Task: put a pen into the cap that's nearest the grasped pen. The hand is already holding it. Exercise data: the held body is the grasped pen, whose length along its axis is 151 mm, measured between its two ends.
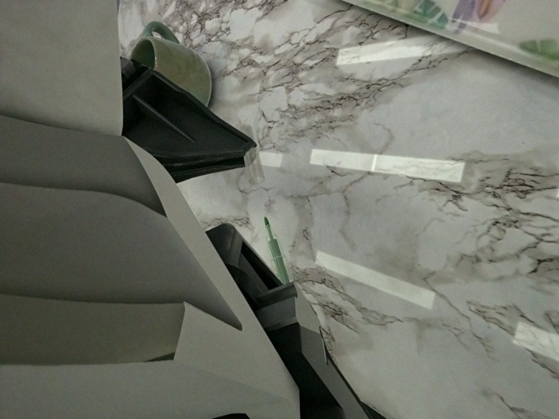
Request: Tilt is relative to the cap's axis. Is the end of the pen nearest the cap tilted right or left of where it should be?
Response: left

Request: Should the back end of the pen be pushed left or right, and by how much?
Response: Left, 4°

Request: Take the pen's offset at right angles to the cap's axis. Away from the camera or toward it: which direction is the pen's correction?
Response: Toward the camera.

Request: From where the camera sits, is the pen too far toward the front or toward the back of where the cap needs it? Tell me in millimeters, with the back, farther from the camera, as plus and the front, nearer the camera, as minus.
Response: +6.5 mm
